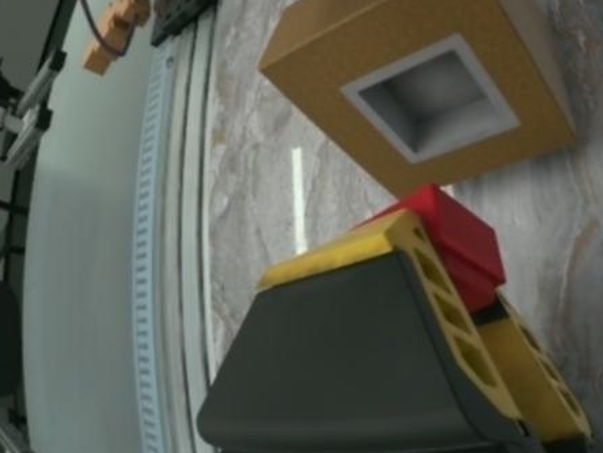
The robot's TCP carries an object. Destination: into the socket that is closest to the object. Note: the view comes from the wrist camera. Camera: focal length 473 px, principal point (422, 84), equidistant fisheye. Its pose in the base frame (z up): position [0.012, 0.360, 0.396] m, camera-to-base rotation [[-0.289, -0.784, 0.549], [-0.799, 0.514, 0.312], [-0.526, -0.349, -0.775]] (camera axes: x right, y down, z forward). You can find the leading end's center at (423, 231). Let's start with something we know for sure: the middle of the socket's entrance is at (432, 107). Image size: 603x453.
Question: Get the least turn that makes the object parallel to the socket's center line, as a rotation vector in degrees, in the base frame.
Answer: [-4, -1, -9]
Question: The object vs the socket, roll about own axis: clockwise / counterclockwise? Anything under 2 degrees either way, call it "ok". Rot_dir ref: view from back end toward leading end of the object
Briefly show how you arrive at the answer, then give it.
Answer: Across its leading end, its midline runs from (383, 252) to (466, 207)
Matched to the socket, that would run from (379, 249) to (470, 210)
So it's rolled about 7° counterclockwise
So: Counterclockwise
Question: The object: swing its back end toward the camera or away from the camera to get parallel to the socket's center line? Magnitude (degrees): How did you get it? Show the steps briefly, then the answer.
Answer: Leading end at (423, 231)
10 mm back along its center line: (426, 259)
If it were straight, that would be at (421, 261)
The difference has a component of 1.7 px toward the camera
At about 1.53 px/mm, that's 1.7 / 1.53 = 1.1 mm
Its back end leans asin(1.1 / 10) = 6° that way, so its leading end points away from the camera
So: Away, 6 degrees
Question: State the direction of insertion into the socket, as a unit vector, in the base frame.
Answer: [0.92, -0.15, -0.36]
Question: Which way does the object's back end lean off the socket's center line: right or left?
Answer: Right
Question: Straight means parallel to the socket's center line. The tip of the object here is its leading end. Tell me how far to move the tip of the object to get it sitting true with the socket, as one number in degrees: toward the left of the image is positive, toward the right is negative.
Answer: -7°
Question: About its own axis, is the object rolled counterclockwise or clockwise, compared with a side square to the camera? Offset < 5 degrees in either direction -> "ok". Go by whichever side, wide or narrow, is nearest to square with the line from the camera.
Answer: Counterclockwise
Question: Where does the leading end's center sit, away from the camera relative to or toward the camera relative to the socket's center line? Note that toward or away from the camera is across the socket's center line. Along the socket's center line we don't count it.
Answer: Away
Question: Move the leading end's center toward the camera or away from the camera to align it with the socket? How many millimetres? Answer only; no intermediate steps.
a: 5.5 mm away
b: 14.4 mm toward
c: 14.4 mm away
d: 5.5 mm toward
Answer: b
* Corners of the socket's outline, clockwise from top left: (356, 92), (453, 48), (505, 121), (415, 154)
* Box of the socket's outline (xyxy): [356, 48, 505, 154]
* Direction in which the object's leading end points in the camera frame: [-0.08, -0.59, 0.81]
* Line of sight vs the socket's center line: 45 degrees
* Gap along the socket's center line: 37.7 mm
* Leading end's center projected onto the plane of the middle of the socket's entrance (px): (428, 136)
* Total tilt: 10 degrees
